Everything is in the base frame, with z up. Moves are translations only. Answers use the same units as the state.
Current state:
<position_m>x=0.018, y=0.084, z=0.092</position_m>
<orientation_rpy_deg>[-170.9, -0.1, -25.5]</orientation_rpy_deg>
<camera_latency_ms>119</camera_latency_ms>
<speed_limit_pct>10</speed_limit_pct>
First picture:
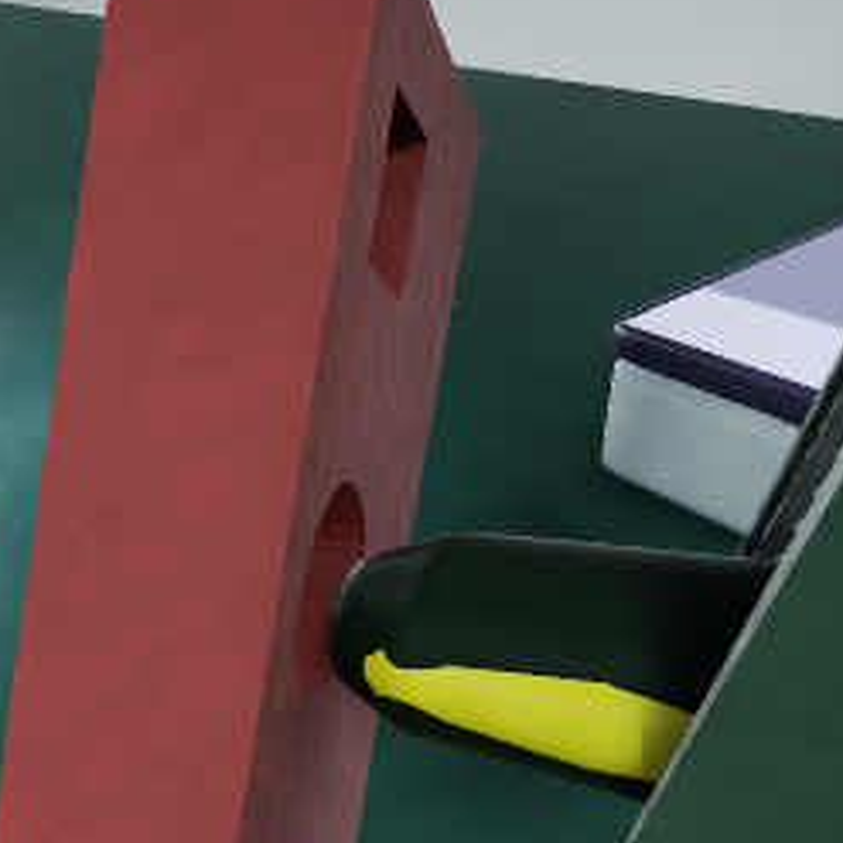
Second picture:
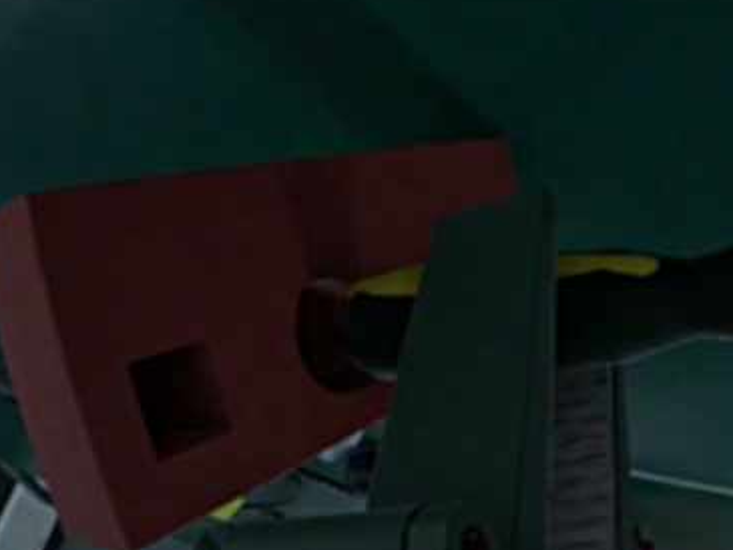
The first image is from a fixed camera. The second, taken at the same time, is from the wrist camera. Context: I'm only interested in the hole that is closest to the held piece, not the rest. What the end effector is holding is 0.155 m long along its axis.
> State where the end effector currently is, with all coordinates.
x=0.018, y=0.084, z=0.092
